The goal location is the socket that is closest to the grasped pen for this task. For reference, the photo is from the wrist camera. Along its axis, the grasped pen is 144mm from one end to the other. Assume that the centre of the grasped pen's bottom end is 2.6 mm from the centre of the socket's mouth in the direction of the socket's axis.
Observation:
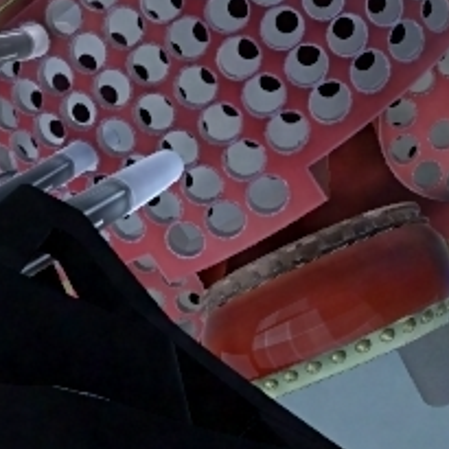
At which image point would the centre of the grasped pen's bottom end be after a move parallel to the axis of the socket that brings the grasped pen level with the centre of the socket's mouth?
(181,156)
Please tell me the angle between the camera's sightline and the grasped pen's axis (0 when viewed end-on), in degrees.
19°
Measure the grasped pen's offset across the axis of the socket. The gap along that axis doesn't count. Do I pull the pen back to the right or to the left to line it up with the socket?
left
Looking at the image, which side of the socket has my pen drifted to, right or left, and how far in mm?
Right, 1.2 mm
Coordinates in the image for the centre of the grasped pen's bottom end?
(179,158)
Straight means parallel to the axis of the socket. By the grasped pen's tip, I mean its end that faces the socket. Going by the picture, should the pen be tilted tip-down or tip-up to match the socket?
tip-up
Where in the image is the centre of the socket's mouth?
(178,149)
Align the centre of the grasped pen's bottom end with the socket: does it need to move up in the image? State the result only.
Yes
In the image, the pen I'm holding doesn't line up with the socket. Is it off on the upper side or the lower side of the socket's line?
lower
